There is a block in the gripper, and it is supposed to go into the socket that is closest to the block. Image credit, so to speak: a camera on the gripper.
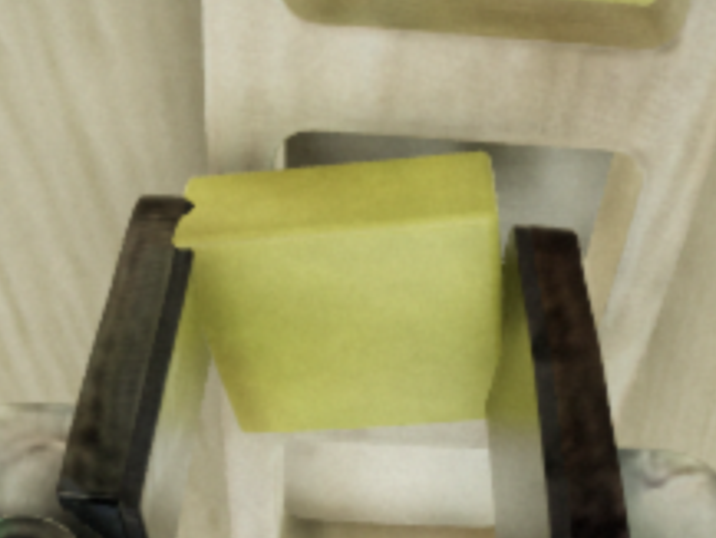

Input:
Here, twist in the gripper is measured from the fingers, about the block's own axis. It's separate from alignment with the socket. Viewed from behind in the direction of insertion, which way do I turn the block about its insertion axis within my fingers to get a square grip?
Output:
Clockwise

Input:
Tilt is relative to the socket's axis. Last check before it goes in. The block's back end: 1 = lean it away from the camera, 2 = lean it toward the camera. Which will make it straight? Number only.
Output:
2

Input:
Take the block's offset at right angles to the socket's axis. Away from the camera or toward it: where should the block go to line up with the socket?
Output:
Away from it

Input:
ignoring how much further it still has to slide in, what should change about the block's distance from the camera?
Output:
make it farther

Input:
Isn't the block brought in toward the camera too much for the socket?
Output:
Yes

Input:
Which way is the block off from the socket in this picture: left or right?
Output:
left

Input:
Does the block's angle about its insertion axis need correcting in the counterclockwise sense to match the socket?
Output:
No.
